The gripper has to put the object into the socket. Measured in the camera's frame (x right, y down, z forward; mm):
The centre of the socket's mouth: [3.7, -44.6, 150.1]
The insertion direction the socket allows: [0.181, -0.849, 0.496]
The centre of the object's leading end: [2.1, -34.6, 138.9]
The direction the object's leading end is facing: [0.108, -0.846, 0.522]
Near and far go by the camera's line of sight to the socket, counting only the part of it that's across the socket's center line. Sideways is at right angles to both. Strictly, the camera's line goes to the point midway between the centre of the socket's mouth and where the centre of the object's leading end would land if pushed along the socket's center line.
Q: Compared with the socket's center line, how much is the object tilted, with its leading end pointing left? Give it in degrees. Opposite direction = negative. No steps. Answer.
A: 4
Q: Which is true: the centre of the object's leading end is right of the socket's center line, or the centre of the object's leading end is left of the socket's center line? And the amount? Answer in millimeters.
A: 0.2 mm right
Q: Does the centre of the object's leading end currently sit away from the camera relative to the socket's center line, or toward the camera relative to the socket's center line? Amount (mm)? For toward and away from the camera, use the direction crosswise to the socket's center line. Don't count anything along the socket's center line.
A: 4.7 mm toward
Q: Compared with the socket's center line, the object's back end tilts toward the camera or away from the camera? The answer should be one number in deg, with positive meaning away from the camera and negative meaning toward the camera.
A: -2
